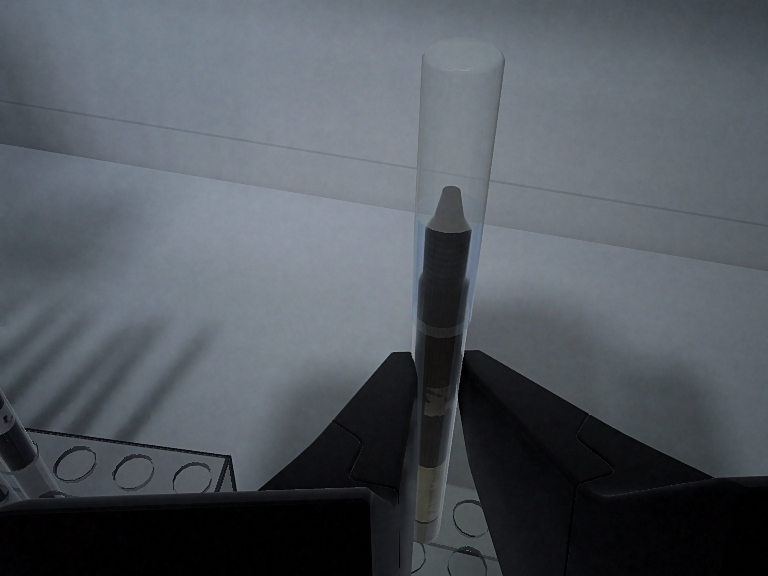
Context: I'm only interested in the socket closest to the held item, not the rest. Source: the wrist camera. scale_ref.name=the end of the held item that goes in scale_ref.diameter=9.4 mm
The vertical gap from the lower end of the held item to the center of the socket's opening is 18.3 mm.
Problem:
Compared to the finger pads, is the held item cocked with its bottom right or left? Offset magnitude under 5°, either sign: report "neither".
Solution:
neither

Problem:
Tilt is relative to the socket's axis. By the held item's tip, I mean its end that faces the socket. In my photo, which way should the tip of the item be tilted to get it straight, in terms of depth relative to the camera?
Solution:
Toward the camera

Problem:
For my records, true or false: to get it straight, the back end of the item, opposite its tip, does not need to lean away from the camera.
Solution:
False

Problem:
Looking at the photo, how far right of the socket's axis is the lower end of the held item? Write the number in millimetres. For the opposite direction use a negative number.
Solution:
2.7

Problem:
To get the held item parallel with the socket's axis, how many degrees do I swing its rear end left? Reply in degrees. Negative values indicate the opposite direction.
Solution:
-5

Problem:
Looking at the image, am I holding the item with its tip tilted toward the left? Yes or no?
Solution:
No
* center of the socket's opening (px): x=406, y=552
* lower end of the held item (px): x=422, y=527
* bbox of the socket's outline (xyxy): [387, 532, 425, 572]
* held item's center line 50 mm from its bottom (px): x=430, y=429
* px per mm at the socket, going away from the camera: 3.3
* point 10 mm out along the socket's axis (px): x=409, y=537
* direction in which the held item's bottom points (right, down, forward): [0.01, 0.72, 0.70]
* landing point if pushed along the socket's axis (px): x=414, y=554
